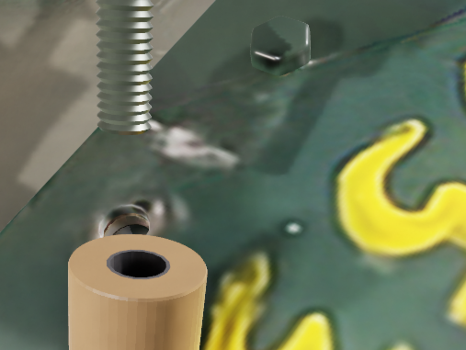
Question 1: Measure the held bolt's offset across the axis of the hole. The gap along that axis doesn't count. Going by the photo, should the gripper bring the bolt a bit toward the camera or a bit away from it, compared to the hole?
A bit away from the camera, 2.8 mm.
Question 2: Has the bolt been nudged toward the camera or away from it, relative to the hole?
Toward it
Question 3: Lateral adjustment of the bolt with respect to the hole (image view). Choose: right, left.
Right
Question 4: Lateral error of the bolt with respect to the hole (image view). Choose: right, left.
Left
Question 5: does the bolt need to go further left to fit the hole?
no
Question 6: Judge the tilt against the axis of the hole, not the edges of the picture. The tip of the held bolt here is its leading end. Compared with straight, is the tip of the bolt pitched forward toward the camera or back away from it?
The tip is pitched forward toward the camera.
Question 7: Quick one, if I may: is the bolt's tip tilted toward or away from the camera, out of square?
Toward
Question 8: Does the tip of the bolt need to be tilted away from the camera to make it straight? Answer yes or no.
yes
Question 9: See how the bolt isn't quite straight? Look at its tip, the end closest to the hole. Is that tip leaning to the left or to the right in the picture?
Right
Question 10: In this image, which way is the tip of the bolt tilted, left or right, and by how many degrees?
Right, 2 degrees
